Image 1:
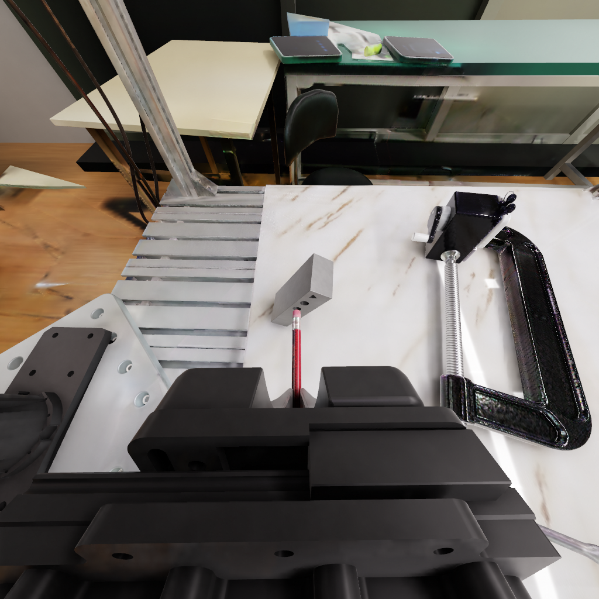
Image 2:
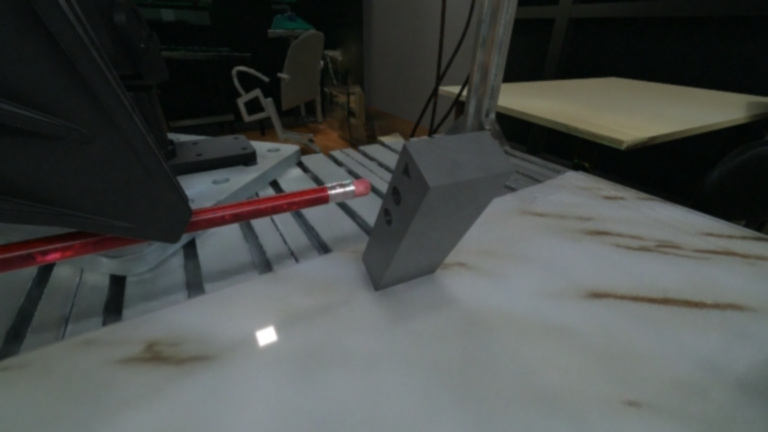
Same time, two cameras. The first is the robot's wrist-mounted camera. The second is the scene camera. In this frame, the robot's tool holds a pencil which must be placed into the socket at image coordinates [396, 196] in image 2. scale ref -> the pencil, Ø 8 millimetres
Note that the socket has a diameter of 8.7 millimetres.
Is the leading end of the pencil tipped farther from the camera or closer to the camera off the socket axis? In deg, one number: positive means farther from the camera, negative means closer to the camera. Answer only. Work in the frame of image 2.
7

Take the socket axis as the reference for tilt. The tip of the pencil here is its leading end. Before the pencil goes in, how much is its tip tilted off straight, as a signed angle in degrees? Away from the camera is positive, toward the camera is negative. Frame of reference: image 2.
+7°

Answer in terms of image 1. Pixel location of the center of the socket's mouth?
(304, 303)

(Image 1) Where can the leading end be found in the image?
(296, 311)

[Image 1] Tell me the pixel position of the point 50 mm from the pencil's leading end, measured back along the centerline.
(296, 366)

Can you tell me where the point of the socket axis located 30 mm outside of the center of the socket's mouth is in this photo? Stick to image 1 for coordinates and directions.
(301, 333)

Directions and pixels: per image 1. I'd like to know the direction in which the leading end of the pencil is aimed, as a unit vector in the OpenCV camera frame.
[-0.01, -0.86, 0.50]

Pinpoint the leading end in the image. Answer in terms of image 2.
(367, 186)

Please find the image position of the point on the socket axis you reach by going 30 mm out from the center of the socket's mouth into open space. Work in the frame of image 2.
(329, 210)

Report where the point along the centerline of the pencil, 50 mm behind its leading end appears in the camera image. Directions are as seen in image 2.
(245, 210)

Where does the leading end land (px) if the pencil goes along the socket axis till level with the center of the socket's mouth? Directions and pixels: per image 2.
(389, 182)

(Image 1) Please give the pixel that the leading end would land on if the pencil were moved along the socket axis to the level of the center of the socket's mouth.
(297, 300)

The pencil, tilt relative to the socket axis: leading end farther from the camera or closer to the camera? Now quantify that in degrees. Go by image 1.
Farther, 3 deg

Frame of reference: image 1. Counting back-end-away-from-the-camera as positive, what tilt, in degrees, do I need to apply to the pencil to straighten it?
3 degrees
